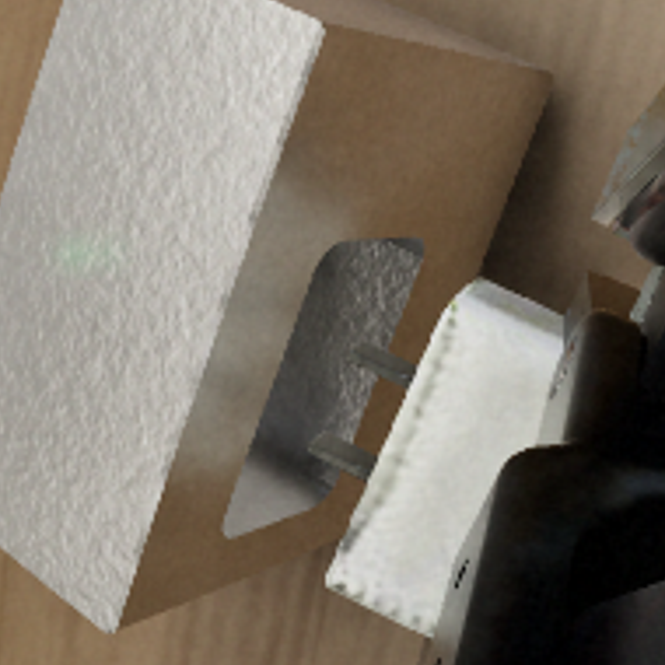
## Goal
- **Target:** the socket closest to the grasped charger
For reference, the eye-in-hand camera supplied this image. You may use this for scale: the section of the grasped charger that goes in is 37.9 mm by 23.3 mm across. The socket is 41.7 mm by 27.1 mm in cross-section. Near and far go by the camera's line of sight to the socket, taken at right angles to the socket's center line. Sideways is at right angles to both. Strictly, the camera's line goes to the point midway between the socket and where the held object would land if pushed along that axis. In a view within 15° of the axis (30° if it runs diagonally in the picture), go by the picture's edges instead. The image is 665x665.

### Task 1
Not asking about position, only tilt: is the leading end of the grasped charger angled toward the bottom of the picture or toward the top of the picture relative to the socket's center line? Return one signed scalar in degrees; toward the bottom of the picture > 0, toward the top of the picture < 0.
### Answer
+4
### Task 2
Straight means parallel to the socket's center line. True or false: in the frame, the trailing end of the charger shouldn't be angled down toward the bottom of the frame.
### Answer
False
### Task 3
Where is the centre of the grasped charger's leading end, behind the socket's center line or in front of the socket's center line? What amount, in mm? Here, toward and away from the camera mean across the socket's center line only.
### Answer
in front, 9.9 mm
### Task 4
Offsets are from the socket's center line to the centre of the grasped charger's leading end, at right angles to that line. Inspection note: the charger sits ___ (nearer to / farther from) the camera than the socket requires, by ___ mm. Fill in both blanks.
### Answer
Nearer to, 9.9 mm
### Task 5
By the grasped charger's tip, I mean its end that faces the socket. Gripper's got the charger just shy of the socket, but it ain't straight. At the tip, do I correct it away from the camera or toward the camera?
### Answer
Away
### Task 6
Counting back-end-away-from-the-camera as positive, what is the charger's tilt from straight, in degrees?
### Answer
16 degrees
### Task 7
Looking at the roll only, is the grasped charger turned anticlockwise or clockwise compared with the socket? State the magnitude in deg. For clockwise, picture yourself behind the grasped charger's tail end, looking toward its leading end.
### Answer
clockwise, 2 degrees
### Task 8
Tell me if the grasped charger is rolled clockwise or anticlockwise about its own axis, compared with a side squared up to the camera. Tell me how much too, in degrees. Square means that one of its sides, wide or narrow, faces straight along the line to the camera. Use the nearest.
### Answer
anticlockwise, 20 degrees
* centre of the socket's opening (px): [326, 386]
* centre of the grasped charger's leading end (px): [333, 395]
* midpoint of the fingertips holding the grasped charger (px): [584, 478]
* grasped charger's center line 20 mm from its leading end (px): [486, 468]
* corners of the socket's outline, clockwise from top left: [325, 241], [433, 234], [328, 501], [214, 544]
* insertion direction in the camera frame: [-0.82, -0.37, 0.43]
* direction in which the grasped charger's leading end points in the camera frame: [-0.90, -0.40, 0.16]
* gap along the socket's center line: 6.0 mm
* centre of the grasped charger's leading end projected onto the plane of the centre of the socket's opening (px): [295, 372]
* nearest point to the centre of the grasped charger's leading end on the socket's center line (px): [364, 408]
